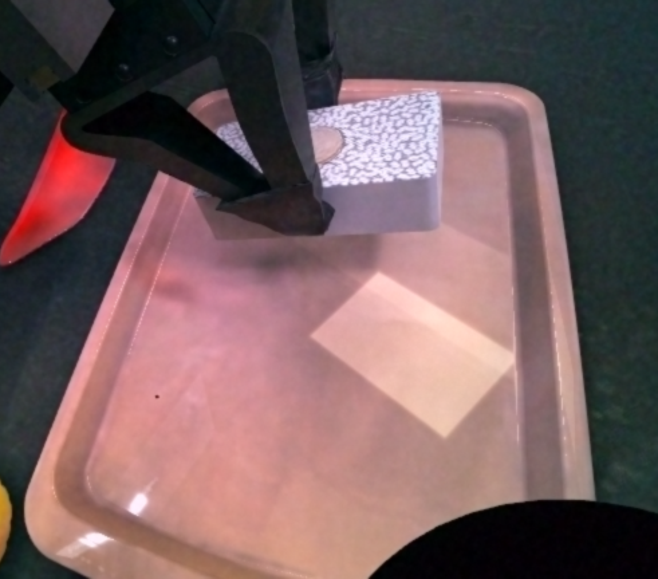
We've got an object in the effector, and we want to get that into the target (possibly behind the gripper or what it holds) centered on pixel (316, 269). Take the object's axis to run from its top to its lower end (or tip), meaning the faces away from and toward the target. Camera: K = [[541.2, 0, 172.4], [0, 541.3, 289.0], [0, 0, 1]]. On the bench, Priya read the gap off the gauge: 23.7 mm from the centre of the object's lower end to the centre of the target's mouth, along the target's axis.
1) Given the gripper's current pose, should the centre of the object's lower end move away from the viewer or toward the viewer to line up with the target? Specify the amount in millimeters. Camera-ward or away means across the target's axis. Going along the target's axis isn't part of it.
12.8 mm toward
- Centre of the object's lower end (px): x=323, y=195
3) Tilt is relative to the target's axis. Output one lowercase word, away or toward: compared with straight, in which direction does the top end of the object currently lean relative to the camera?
away
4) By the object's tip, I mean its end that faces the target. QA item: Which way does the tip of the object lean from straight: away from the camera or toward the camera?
The tip leans 2° toward the camera.
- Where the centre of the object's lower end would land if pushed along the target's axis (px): x=324, y=241
